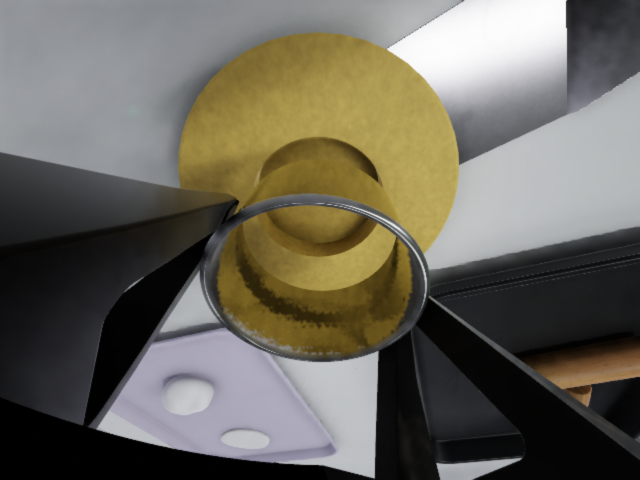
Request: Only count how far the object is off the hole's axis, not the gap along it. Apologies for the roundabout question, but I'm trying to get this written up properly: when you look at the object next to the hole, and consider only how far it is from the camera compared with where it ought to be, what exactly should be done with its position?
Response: Move it closer to the camera

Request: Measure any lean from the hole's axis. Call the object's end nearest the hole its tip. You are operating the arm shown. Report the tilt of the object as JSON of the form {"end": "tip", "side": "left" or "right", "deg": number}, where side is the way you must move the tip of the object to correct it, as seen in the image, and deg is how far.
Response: {"end": "tip", "side": "left", "deg": 2}

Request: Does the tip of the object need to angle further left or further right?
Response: Further left
